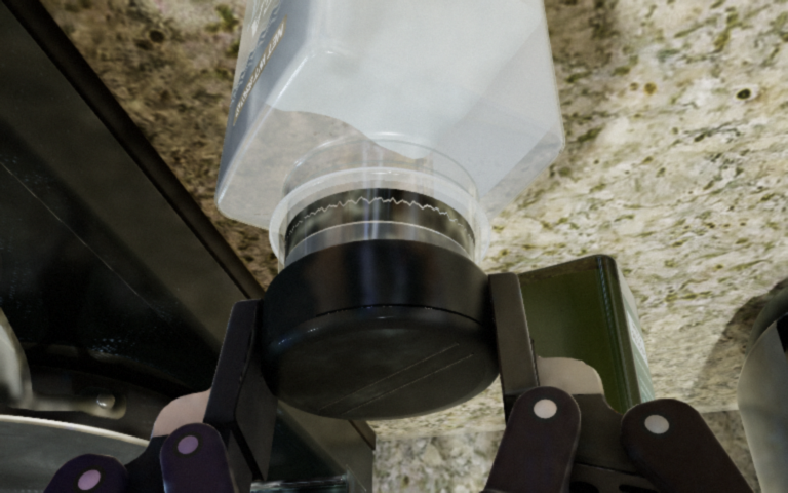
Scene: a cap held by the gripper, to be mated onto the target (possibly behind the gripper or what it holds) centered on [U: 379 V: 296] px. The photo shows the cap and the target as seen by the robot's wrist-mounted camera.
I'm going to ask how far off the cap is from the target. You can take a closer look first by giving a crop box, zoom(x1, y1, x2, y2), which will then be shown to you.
zoom(120, 83, 530, 493)
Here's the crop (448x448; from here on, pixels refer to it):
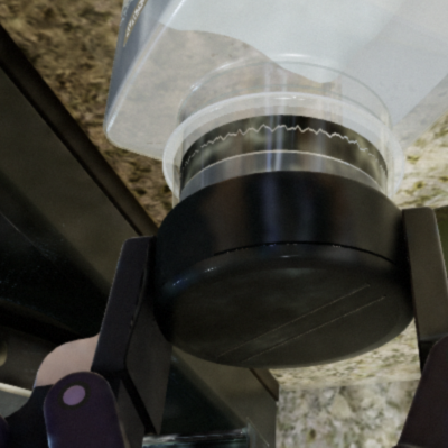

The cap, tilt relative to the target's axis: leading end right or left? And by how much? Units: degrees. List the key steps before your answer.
Leading end at [282, 240]
10 mm back along its center line: [284, 281]
If it were straight, that would be at [281, 281]
The difference has a component of 2.8 px right
At about 4.69 px/mm, that's 2.8 / 4.69 = 0.6 mm
Its rear end leans asin(0.6 / 10) = 3° that way, so its leading end points left
So: left, 3 degrees

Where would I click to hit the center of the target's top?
[282, 232]

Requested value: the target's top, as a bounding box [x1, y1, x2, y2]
[171, 169, 393, 283]

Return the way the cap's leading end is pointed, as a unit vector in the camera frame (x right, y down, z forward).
[-0.06, -0.83, 0.56]

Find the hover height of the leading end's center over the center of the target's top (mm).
1.8 mm

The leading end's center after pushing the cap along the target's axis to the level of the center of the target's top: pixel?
[282, 233]

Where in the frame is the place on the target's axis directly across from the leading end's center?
[282, 239]

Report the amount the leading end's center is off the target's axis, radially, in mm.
0.2 mm
